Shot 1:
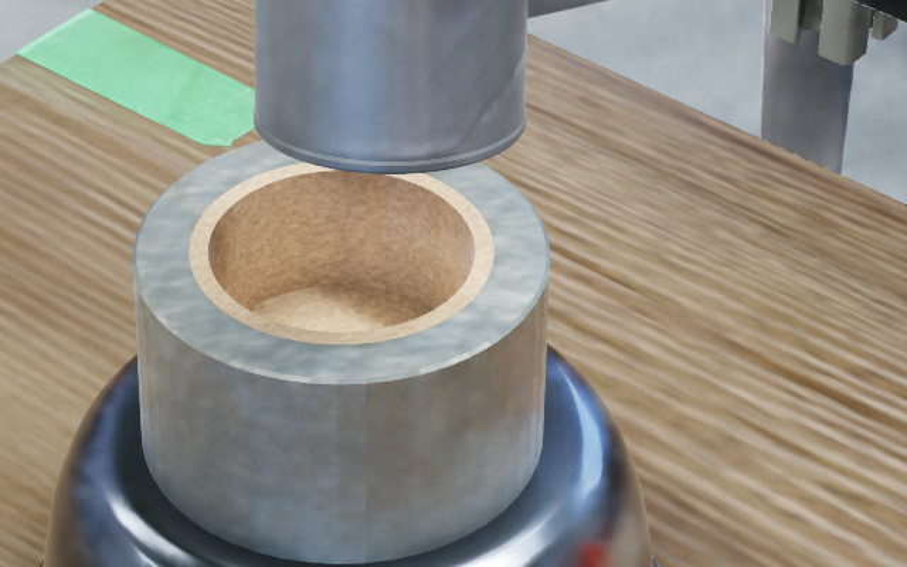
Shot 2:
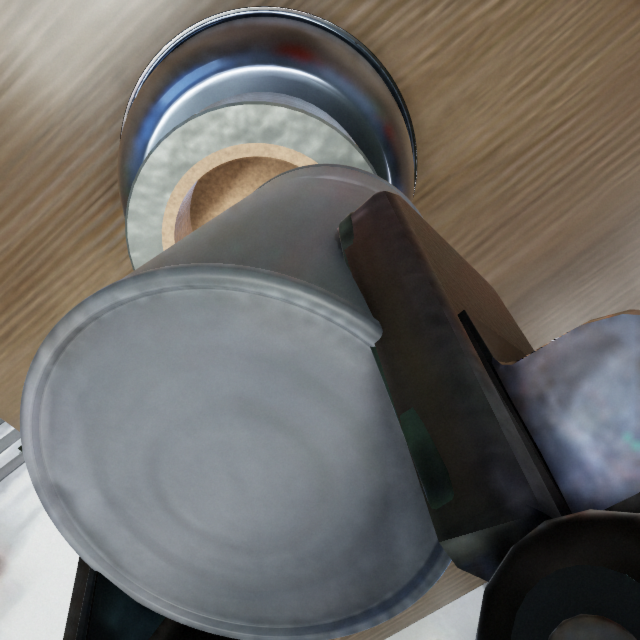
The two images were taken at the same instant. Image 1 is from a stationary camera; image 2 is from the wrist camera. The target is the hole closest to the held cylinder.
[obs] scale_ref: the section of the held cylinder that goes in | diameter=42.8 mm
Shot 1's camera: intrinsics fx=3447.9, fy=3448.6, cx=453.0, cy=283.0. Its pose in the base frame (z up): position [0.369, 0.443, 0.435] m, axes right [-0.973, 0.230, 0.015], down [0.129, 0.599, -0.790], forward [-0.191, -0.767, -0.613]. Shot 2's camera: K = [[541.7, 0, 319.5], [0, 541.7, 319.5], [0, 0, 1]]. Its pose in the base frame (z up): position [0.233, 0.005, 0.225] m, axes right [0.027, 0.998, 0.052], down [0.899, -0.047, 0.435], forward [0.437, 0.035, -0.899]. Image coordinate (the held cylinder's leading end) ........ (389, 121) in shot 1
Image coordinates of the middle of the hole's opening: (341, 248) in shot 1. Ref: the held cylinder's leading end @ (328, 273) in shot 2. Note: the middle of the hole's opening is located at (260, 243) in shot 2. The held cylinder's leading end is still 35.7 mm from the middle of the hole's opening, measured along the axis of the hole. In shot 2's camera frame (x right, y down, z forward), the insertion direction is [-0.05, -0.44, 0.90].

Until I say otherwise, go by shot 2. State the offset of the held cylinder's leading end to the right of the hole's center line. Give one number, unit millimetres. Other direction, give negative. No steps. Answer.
15

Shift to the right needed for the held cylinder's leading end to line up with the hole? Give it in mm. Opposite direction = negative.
-15

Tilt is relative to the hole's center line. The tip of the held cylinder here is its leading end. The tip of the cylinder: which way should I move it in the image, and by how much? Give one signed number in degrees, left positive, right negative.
12.1°

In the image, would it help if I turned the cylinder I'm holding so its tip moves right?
No

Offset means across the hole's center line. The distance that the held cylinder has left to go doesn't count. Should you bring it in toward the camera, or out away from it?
Out away from it

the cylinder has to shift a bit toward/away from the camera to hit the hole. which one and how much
away, 5 mm

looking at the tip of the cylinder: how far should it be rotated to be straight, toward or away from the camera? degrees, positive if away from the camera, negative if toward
-2.3°

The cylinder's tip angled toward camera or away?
away

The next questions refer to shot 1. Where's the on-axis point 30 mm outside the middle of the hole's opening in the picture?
(340, 100)

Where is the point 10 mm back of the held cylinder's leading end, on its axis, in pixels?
(390, 62)

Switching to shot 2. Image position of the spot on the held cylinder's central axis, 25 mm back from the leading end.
(305, 323)

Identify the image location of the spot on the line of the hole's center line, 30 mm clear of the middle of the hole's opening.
(254, 287)

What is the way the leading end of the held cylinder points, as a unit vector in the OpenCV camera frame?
[0.16, -0.39, 0.91]

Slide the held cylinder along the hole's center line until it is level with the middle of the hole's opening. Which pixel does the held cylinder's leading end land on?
(319, 224)

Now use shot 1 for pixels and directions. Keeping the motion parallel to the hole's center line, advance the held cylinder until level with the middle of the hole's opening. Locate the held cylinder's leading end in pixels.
(388, 301)
